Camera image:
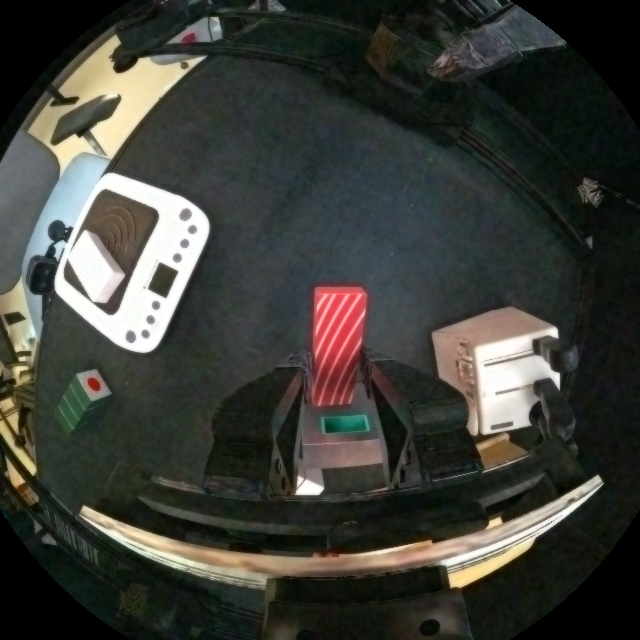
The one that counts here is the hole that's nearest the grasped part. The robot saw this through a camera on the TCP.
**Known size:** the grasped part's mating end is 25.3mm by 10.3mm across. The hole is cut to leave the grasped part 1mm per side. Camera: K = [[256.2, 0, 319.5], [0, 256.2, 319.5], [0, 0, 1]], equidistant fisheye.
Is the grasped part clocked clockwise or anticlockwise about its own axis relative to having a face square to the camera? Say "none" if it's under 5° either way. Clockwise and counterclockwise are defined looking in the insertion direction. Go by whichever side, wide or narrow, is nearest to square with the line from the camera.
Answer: Anticlockwise
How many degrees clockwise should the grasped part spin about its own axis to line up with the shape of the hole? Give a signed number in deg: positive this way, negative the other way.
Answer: 2
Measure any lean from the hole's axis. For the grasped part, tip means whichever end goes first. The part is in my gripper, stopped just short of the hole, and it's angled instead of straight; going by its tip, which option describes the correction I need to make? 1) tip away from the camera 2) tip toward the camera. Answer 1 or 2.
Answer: 1
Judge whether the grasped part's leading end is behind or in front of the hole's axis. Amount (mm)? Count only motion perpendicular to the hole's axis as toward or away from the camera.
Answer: 8 mm behind
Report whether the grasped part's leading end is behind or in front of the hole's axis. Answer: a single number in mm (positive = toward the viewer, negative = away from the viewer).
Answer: -8
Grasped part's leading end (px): [331, 399]
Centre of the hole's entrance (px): [345, 424]
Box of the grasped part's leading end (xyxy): [311, 393, 351, 406]
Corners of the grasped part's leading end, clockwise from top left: [311, 395], [348, 393], [351, 404], [312, 406]
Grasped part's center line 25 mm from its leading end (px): [334, 370]
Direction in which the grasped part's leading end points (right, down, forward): [-0.04, 0.89, 0.46]
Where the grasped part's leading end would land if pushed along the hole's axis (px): [330, 412]
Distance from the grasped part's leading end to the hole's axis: 14 mm
